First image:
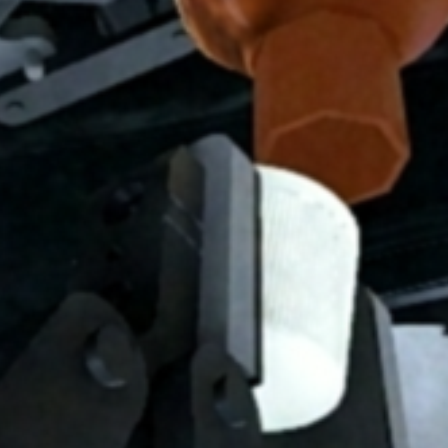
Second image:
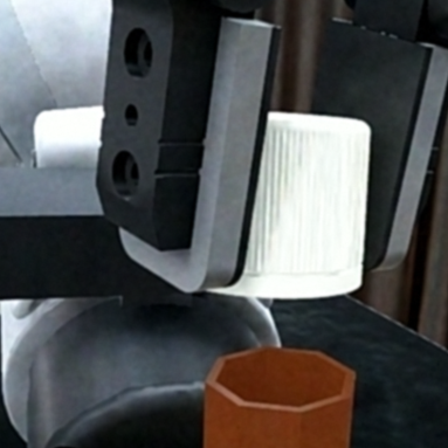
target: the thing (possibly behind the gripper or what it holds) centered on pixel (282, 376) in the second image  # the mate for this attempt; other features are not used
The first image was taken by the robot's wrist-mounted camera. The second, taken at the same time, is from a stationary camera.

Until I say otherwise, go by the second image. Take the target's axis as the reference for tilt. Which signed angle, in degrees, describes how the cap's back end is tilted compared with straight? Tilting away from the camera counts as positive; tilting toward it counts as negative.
+8°

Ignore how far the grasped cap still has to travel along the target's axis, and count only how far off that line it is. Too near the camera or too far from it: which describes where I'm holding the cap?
Too far from it.

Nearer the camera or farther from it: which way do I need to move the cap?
Nearer the camera.

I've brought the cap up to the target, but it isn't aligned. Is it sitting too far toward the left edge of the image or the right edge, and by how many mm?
The left edge, 3 mm

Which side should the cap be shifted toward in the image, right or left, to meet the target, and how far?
Right, 3 mm

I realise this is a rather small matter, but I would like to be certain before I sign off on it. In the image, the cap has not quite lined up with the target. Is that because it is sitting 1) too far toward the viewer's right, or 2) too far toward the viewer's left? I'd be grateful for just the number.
2
